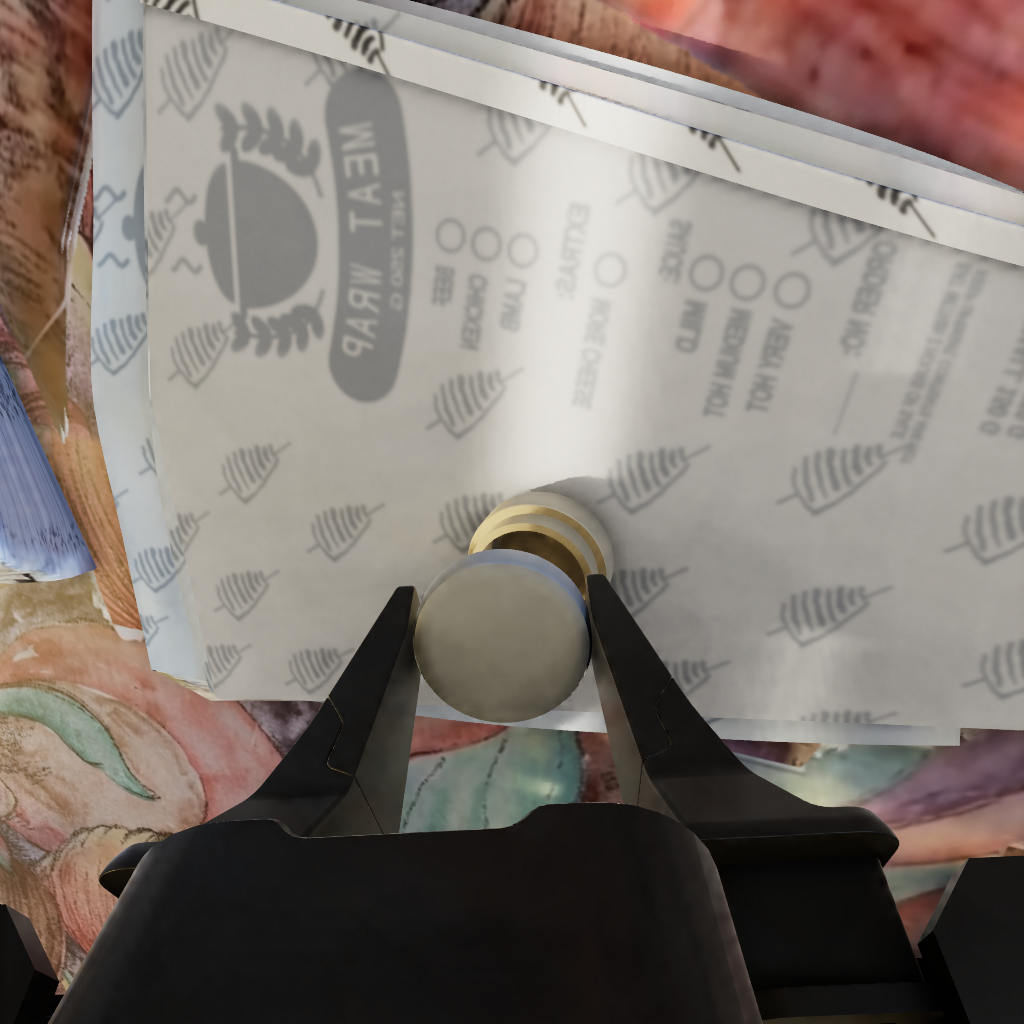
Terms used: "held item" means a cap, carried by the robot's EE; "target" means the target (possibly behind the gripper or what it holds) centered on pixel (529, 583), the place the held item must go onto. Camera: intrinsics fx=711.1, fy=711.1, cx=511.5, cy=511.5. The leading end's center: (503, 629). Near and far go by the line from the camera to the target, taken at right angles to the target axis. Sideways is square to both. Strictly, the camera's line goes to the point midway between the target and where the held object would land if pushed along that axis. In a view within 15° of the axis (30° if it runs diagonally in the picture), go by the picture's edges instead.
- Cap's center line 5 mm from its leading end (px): (502, 639)
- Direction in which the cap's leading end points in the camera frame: [0.05, -0.29, 0.96]
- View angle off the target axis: 30°
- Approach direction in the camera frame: [0.27, -0.35, 0.90]
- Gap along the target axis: 24.5 mm
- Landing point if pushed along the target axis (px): (530, 582)
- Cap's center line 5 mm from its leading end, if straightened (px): (497, 640)

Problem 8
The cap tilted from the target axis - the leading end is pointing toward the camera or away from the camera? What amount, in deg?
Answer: Away, 10°

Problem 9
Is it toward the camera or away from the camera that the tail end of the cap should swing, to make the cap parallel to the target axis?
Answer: Away

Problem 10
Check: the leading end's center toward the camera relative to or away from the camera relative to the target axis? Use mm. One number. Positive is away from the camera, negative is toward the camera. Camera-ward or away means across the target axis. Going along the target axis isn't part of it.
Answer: -0.5
